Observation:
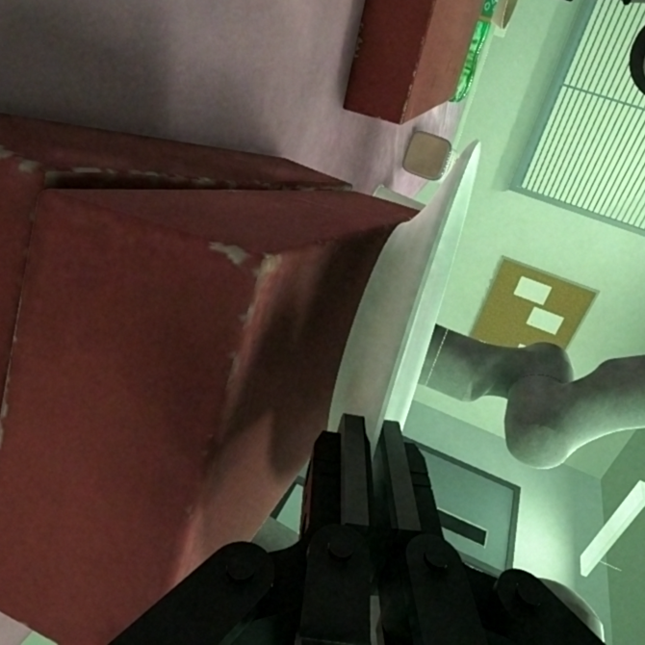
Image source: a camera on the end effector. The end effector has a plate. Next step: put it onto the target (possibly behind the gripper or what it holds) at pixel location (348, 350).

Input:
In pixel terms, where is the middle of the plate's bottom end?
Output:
(371, 333)
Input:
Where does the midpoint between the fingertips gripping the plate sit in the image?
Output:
(363, 460)
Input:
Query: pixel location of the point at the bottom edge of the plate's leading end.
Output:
(333, 450)
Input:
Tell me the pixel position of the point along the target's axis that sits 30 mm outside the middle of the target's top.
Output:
(410, 376)
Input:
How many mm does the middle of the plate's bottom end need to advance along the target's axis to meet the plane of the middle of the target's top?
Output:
8.3 mm
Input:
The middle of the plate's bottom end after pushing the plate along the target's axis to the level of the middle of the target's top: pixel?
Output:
(354, 326)
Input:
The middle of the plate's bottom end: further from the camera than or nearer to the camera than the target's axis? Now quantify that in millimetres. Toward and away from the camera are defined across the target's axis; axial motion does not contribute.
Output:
Unclear from this view: probably between 17.0 mm nearer and 5.0 mm nearer. I'd look again from closer, or from another side.
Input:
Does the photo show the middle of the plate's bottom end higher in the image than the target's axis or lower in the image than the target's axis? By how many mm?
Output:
10.7 mm higher
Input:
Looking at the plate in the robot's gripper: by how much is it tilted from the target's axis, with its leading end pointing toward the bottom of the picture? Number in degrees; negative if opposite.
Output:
4
